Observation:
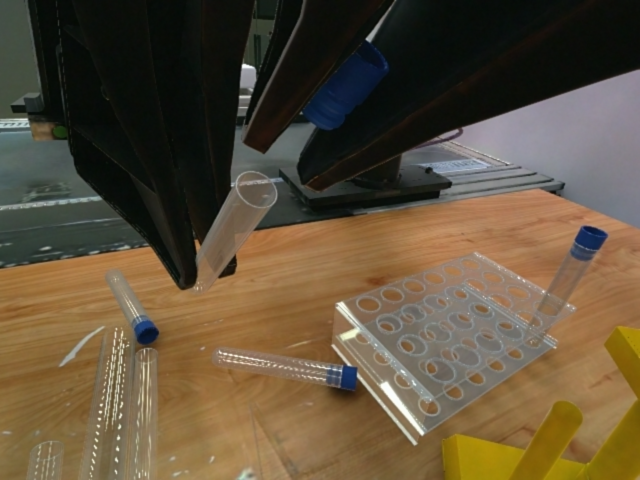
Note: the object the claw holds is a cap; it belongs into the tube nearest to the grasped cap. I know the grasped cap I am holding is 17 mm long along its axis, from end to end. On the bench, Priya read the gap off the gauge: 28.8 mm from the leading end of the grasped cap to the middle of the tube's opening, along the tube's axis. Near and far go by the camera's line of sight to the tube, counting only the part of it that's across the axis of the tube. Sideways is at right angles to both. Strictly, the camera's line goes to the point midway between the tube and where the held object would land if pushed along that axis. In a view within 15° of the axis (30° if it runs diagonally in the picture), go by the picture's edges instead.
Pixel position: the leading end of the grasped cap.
[316, 115]
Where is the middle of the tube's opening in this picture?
[257, 189]
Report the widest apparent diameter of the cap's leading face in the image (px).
51 px
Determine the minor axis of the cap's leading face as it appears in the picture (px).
22 px
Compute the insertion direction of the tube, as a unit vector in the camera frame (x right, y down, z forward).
[-0.49, 0.44, 0.75]
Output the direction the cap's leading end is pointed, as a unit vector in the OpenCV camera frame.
[-0.55, 0.55, 0.63]
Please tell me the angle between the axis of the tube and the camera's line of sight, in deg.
41°
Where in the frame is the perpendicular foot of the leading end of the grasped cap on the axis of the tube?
[304, 115]
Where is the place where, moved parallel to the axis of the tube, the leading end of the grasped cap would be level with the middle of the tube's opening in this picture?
[268, 186]
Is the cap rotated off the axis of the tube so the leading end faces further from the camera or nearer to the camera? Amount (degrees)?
Nearer, 10°
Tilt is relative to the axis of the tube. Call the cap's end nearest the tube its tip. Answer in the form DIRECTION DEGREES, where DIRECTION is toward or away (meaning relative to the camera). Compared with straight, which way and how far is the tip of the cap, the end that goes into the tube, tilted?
toward 10
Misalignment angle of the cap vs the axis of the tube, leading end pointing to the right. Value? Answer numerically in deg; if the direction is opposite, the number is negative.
-1
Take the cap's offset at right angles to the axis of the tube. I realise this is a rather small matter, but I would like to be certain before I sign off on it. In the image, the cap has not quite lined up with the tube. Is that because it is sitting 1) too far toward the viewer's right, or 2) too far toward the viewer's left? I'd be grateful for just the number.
1
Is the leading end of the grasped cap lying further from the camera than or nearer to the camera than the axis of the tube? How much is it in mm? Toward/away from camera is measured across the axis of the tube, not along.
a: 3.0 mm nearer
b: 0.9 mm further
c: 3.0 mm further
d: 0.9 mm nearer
c
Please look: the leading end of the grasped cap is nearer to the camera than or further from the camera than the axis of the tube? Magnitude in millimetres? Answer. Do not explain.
Further, 3.0 mm
